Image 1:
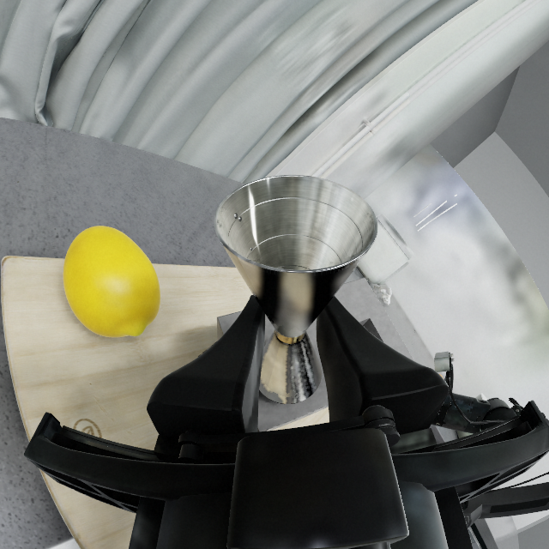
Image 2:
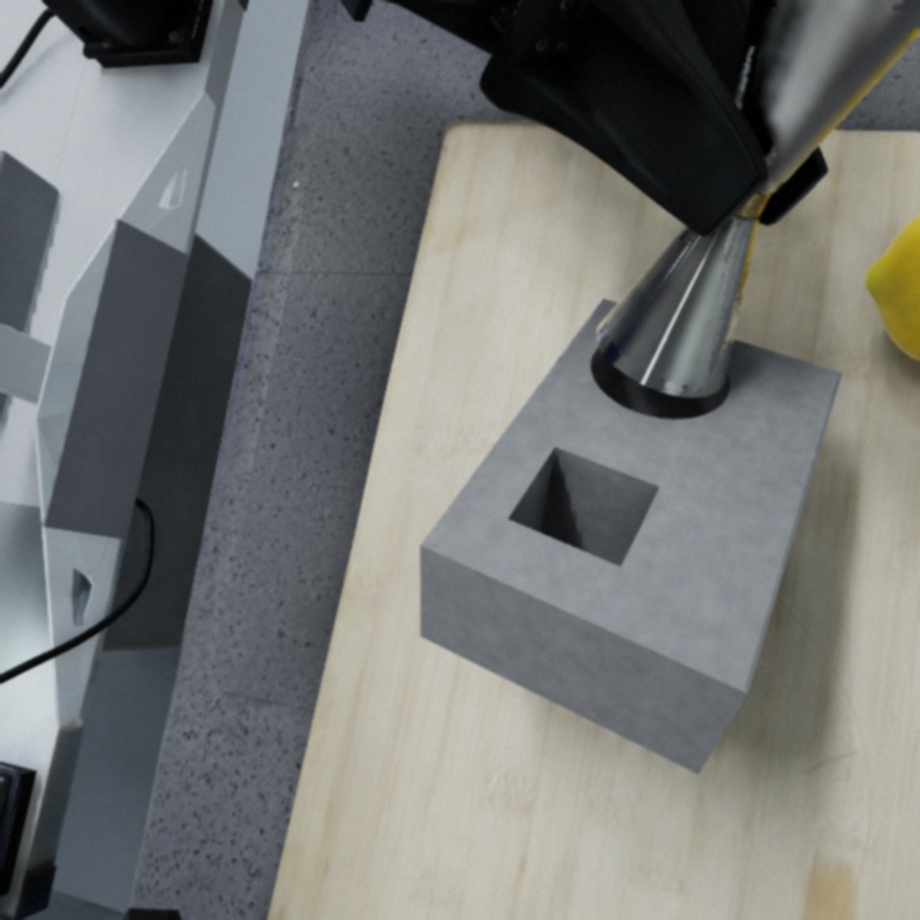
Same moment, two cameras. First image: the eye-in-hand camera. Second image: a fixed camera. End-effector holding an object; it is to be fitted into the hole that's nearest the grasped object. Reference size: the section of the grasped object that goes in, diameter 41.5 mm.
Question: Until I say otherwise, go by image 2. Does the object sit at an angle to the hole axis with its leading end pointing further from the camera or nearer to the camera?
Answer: nearer
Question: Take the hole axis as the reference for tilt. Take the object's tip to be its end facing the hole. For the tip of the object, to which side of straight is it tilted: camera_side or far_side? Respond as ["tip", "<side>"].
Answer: ["tip", "camera_side"]
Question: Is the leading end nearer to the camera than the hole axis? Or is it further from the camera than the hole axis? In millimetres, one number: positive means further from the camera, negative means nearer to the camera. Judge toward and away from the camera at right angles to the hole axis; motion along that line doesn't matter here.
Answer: 1
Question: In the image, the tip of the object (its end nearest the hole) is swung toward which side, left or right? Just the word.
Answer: left
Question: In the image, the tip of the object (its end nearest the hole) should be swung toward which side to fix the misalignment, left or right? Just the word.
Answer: right
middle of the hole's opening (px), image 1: (286, 371)
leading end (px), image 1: (287, 371)
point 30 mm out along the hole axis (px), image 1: (298, 355)
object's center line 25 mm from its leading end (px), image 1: (288, 353)
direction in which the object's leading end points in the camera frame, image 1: [0.02, 0.67, 0.74]
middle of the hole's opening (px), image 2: (659, 372)
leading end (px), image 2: (660, 354)
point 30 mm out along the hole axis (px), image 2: (683, 288)
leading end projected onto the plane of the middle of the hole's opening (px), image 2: (656, 369)
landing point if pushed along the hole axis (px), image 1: (285, 374)
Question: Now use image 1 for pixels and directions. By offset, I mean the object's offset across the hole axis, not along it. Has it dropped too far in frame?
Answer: Yes
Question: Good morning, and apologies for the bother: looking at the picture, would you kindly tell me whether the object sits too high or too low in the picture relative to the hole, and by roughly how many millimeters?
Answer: Too low, by 2 mm
